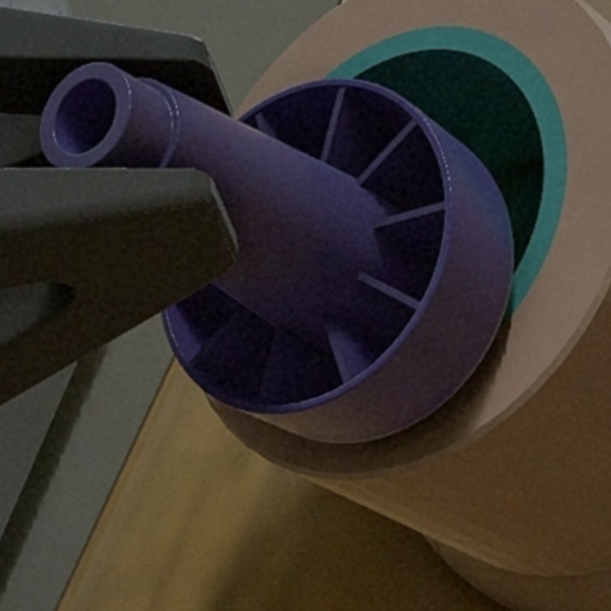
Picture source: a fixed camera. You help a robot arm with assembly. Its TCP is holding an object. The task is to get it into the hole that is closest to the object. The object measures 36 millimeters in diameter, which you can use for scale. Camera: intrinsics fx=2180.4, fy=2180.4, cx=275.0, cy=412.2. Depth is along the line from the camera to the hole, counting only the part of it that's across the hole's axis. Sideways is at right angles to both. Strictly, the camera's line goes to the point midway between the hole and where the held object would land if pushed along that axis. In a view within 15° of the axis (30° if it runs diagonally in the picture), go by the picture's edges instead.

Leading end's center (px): (378, 289)
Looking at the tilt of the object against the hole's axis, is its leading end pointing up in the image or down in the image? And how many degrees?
0°
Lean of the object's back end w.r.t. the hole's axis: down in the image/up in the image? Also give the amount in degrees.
0°
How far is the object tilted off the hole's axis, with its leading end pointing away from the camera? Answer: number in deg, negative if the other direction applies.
4
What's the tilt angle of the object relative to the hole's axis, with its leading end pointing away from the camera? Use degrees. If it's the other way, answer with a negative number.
4
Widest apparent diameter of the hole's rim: 355 px
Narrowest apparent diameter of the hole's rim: 259 px
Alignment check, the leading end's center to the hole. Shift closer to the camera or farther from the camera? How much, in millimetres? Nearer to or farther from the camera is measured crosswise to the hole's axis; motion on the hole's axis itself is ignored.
Farther, 6.2 mm
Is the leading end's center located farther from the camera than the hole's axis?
No
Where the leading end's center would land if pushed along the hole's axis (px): (388, 296)
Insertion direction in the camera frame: [0.61, 0.30, 0.73]
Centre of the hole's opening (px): (391, 211)
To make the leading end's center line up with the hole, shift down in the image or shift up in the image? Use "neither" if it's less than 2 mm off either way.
Up
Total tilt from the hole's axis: 4°
